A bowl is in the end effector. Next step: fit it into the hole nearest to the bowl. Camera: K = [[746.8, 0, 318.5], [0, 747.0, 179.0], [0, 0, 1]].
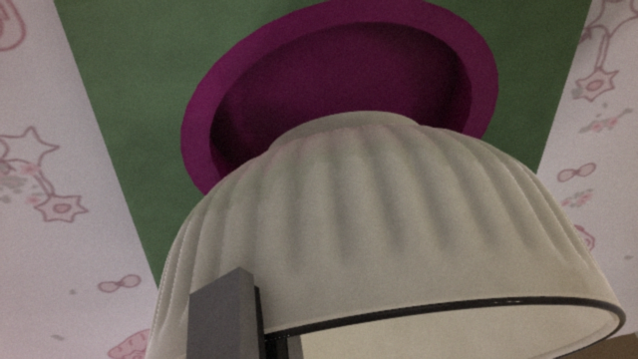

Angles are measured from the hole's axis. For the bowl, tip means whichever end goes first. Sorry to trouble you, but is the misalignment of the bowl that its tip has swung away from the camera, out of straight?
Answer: No

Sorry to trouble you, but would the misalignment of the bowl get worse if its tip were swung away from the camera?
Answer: No

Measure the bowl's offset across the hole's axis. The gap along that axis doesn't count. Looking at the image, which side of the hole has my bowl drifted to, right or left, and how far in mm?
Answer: Left, 1 mm

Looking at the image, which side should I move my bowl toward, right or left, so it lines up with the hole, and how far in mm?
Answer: Right, 1 mm

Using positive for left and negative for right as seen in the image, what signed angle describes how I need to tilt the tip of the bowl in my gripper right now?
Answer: 8°
